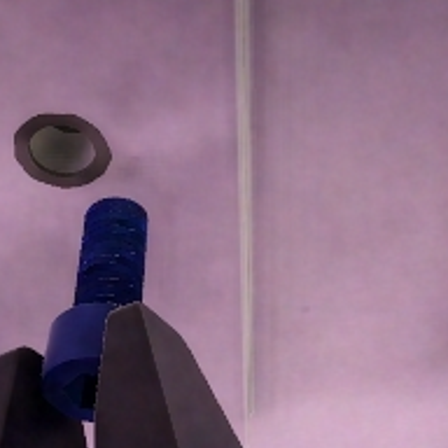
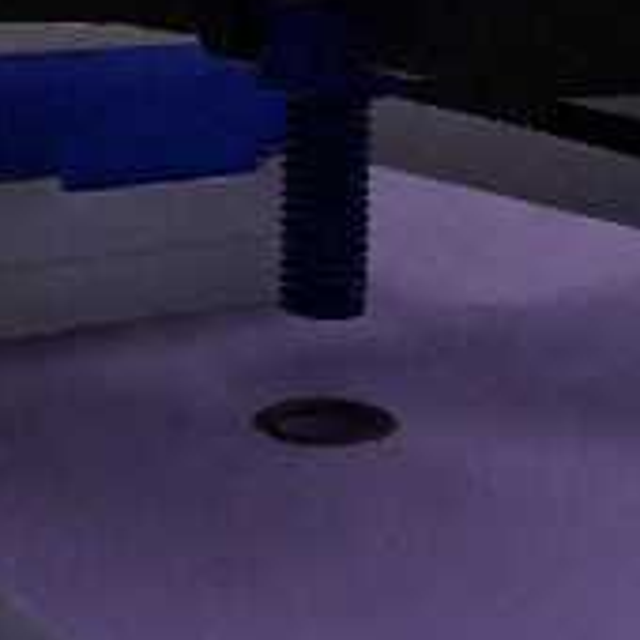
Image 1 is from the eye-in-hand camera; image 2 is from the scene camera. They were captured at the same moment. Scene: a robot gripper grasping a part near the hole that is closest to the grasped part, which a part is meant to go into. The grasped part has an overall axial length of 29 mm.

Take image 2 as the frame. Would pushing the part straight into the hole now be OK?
Not yet. Move the part 9.0 mm towards the camera. Then slide it straight in.
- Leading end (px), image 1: (116, 217)
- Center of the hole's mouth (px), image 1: (61, 151)
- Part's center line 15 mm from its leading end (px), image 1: (106, 303)
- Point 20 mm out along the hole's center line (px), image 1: (41, 257)
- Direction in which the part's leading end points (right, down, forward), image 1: [0.07, -0.75, 0.66]
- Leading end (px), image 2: (322, 311)
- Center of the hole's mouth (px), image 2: (325, 421)
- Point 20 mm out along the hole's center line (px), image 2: (330, 198)
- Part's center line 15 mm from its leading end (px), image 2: (329, 150)
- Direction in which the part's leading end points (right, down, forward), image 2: [-0.05, 0.98, 0.17]
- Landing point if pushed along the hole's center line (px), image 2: (320, 390)
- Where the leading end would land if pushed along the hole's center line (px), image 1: (121, 178)

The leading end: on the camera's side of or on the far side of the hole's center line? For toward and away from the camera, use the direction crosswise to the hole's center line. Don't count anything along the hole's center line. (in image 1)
Far side

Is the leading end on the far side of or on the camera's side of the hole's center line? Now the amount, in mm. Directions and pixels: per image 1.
2.9 mm to the far side

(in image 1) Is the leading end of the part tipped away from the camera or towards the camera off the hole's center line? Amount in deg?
2° towards
